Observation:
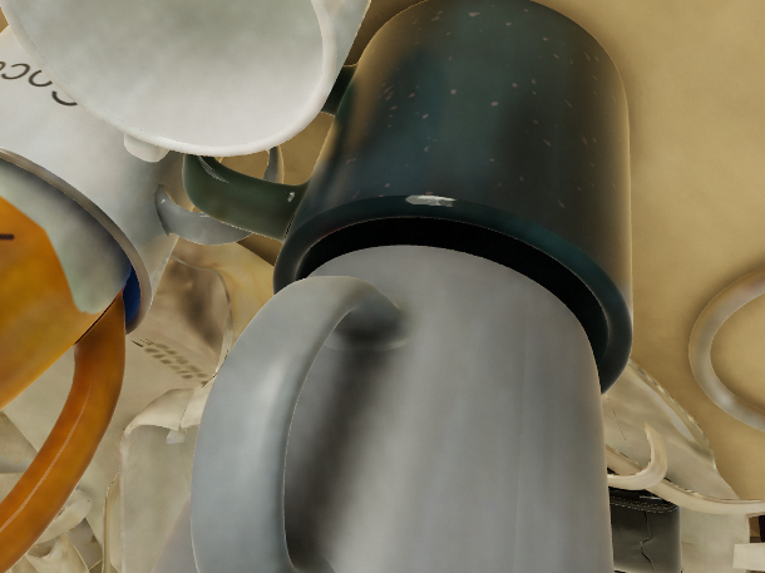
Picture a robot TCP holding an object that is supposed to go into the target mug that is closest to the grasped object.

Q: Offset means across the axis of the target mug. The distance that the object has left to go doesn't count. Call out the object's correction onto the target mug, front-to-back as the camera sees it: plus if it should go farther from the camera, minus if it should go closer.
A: +5.5 mm
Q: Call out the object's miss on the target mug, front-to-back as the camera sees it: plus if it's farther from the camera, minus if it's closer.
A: -5.5 mm
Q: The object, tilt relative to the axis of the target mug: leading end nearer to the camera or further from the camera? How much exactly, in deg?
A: 0°
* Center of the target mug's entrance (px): (444, 331)
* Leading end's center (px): (438, 343)
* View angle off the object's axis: 58°
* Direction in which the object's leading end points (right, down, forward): [0.19, -0.62, 0.76]
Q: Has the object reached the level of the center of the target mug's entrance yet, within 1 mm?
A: No
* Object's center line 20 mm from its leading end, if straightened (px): (423, 419)
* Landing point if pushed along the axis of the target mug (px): (443, 319)
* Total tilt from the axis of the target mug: 0°
